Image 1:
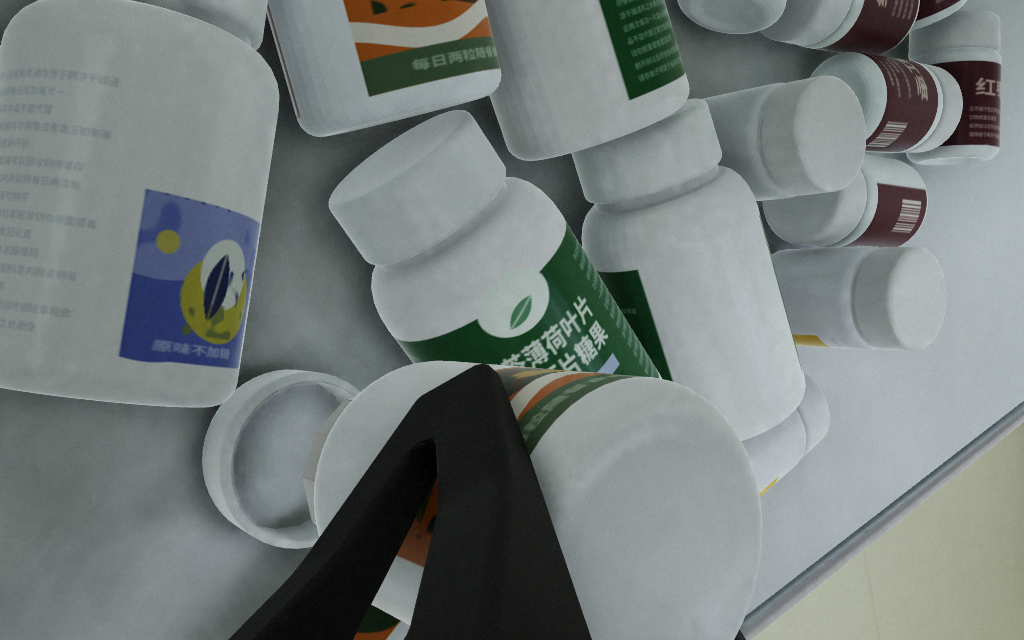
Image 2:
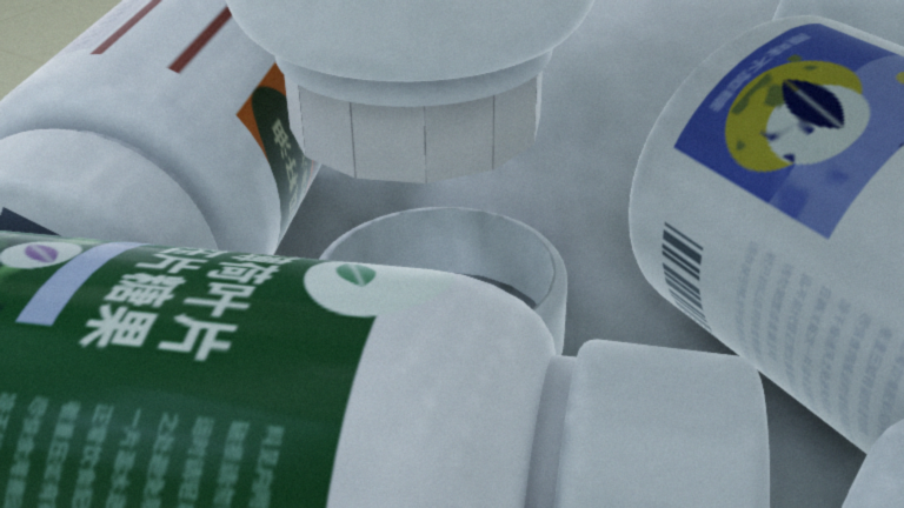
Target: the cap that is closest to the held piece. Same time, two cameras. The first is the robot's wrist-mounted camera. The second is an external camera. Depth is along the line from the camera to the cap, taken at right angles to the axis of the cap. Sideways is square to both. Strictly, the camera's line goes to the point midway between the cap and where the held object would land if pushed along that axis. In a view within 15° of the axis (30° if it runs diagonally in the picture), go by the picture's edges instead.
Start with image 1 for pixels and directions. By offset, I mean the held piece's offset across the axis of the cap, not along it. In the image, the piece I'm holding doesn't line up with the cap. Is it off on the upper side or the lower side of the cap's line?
upper
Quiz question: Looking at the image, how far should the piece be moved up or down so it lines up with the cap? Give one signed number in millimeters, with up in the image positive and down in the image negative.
-2.6 mm
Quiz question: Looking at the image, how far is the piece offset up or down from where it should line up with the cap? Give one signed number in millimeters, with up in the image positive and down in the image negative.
+2.6 mm
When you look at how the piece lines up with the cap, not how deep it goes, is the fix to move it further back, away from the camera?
No
